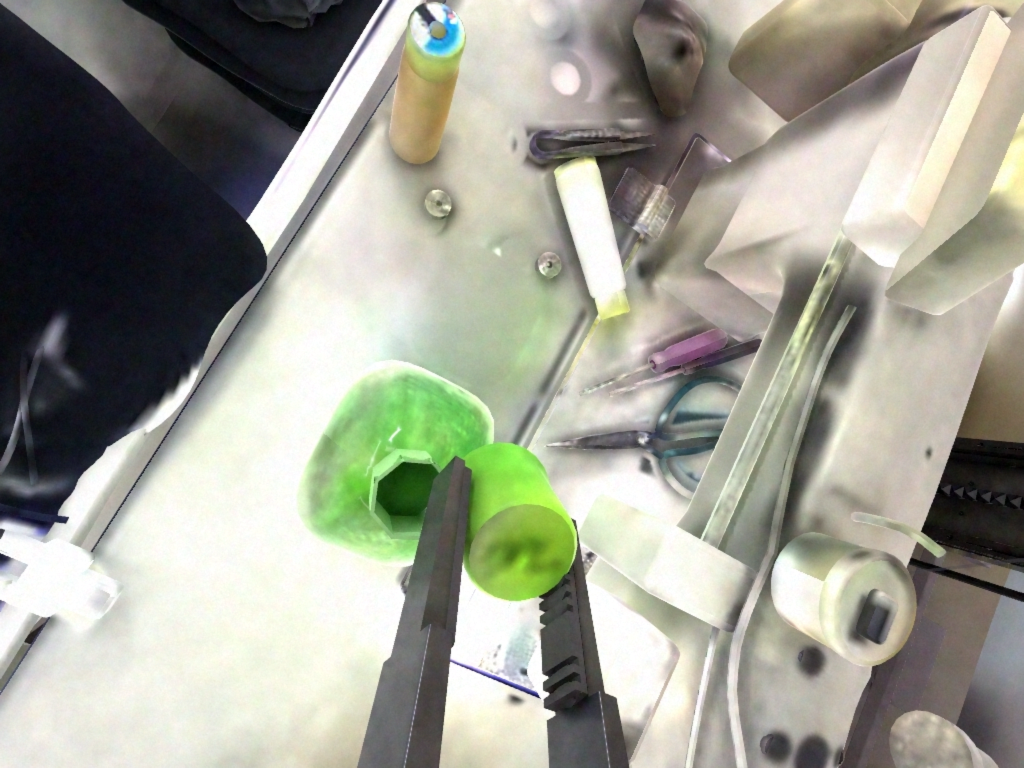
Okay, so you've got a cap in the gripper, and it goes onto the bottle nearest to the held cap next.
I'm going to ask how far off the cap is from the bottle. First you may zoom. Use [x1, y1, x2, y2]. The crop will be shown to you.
[320, 320, 730, 730]
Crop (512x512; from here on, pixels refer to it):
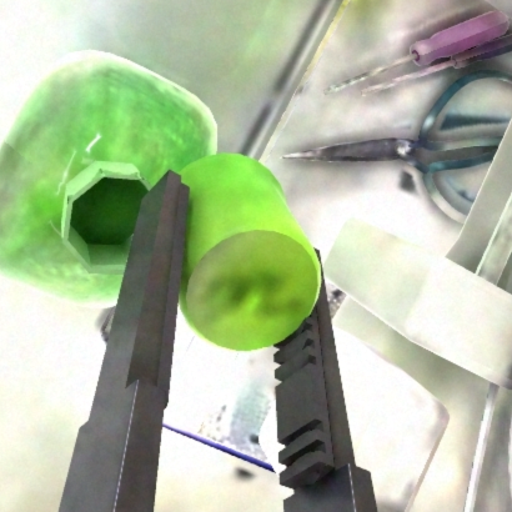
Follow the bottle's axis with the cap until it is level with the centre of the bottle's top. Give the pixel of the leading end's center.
(207,204)
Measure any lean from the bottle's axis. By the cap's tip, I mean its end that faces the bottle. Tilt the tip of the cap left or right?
Left
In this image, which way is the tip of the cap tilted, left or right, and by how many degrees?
Right, 2 degrees
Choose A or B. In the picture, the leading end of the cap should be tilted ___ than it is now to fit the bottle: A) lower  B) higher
A
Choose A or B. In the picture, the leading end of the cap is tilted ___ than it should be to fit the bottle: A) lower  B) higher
B
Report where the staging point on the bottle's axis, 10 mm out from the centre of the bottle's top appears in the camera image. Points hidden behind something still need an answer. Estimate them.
(120,232)
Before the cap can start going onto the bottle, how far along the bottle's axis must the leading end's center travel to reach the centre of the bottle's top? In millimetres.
Can't tell exactly when looking along the axis: roughly 10 to 29 mm. A look from the side would help.
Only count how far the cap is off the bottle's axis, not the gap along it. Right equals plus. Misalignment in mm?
26.4 mm
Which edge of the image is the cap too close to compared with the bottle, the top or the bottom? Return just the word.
top
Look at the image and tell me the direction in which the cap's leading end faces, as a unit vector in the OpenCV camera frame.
[-0.24, -0.24, 0.94]
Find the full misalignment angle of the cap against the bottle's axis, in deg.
14°
